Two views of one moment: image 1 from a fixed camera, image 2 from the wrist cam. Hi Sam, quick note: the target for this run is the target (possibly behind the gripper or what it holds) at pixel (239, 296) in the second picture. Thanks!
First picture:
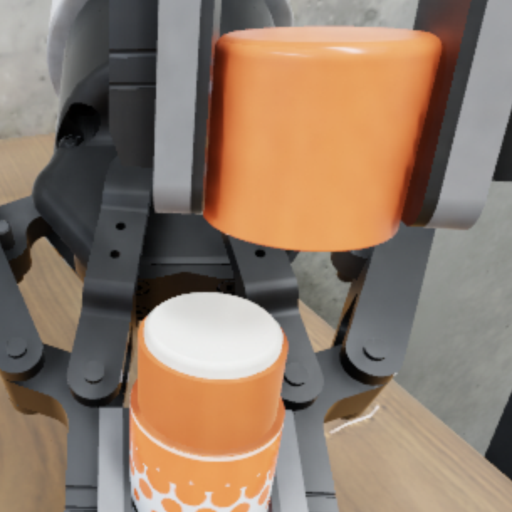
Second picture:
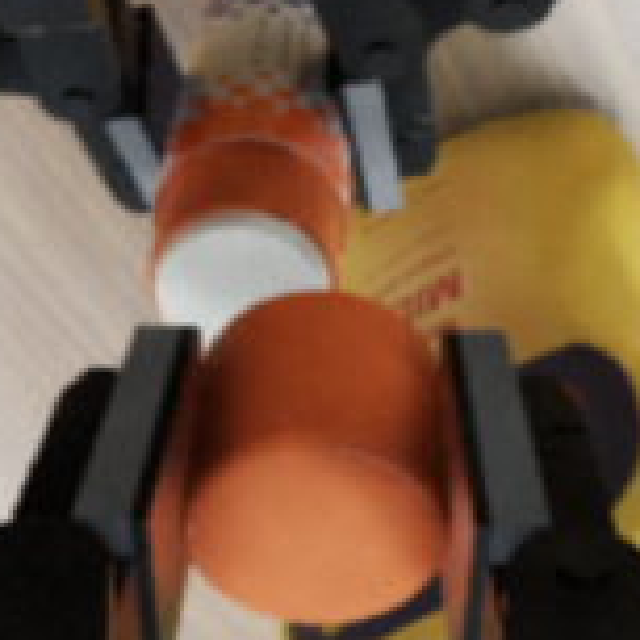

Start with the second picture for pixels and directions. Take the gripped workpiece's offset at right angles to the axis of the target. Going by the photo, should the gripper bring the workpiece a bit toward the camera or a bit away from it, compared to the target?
A bit away from the camera, 2.7 mm.
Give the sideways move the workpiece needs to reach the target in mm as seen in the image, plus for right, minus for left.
-10.7 mm
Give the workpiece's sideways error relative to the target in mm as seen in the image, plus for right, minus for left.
+10.7 mm
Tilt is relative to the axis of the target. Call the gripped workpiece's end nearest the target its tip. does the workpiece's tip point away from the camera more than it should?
yes
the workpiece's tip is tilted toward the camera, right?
no
